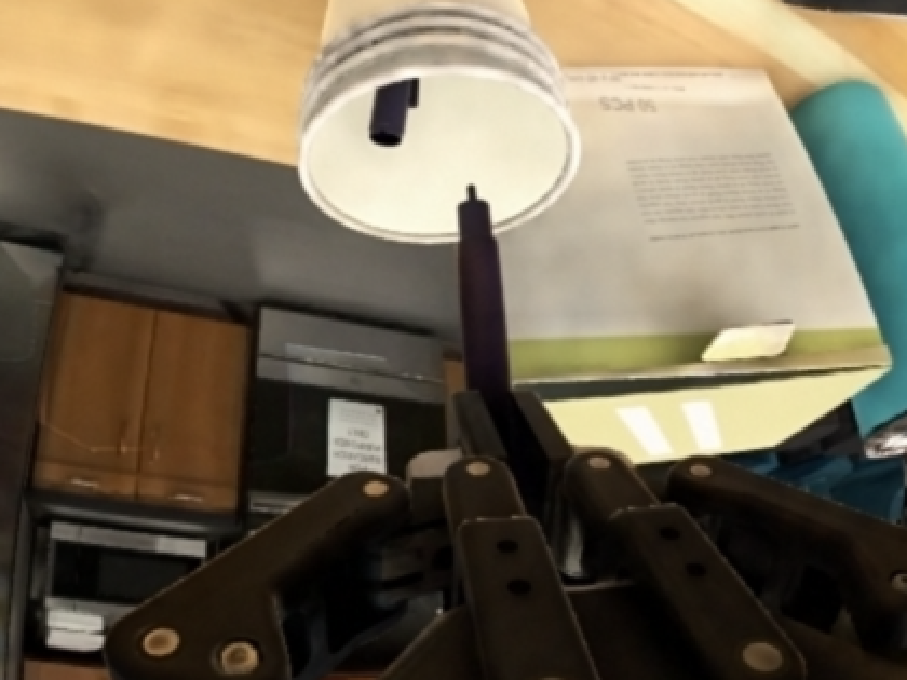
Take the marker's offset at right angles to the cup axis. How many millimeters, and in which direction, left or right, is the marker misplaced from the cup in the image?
8.1 mm, right
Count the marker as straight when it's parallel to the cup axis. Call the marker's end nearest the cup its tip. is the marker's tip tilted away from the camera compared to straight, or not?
no
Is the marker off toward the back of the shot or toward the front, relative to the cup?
Toward the back
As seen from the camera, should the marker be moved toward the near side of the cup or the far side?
near
